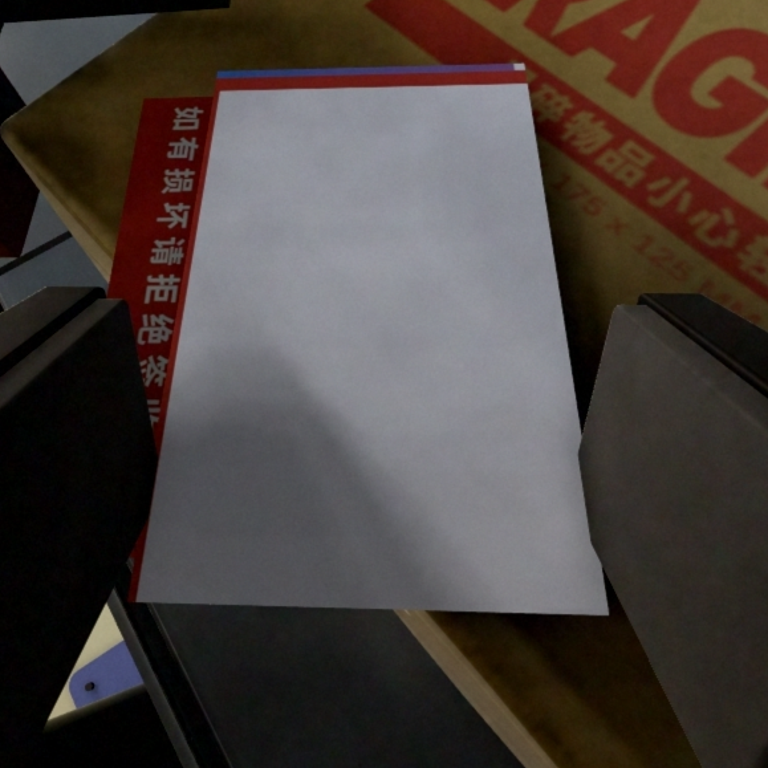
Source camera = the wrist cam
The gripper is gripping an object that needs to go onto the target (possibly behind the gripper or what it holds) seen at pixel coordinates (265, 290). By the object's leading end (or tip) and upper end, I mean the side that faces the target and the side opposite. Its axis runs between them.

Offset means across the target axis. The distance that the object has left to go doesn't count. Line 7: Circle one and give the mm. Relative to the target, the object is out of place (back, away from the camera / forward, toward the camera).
Forward, toward the camera, 6.4 mm
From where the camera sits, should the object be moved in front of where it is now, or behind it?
behind
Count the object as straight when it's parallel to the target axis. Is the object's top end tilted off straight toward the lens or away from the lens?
Away from the lens, 3.6 degrees.
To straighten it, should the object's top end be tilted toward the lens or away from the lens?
Toward the lens, 3.6 degrees.
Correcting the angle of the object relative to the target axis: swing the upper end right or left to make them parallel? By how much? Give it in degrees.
1.1 degrees left
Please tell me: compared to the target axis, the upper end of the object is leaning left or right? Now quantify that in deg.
1.1 degrees right
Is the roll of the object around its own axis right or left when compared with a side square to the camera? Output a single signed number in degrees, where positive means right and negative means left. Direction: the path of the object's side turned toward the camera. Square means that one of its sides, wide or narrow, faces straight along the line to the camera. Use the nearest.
-1.1
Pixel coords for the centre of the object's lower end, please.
(366, 278)
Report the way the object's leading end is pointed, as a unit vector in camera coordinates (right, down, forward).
[0.05, 0.40, 0.91]
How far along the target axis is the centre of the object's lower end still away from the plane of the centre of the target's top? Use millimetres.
8.3 mm
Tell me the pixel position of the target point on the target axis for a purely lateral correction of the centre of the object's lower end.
(255, 262)
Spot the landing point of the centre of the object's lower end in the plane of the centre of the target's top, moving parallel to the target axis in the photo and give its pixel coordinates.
(366, 305)
